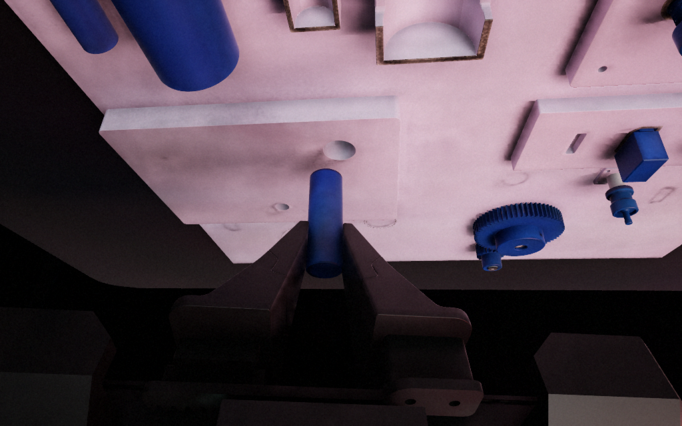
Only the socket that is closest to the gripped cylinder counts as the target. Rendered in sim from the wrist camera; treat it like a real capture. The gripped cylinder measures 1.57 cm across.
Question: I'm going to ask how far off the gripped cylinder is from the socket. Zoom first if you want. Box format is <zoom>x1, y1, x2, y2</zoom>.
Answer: <zoom>160, 10, 430, 280</zoom>
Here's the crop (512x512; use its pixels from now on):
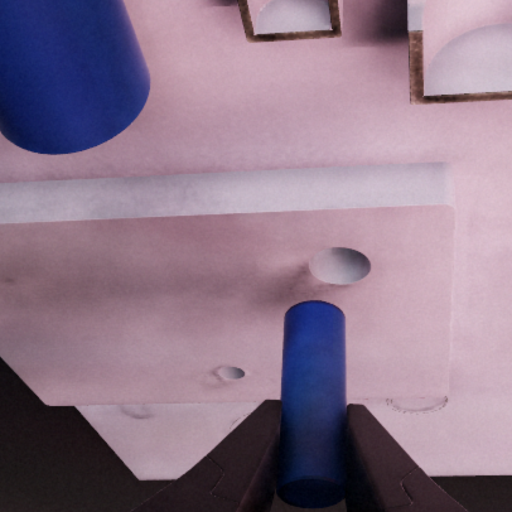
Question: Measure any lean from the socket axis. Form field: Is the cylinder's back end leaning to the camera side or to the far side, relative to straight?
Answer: The back end leans 6.6° to the camera side.
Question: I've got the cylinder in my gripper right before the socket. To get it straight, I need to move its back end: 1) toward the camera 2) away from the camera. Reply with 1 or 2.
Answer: 2
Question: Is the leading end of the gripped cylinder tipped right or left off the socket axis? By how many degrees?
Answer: left, 1.2°
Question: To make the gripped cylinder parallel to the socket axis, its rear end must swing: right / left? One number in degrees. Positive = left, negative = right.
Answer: +1.2
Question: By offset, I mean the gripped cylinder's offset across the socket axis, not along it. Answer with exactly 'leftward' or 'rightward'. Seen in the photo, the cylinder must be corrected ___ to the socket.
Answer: rightward
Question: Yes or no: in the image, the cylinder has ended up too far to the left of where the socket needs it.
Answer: Yes
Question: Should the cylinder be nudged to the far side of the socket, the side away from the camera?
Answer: Yes
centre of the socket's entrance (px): (339, 266)
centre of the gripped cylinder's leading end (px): (315, 318)
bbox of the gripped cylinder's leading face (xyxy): [284, 298, 345, 337]
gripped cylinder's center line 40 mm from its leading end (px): (312, 457)
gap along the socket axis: 21.8 mm
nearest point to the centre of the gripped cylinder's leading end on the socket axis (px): (338, 334)
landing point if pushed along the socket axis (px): (317, 249)
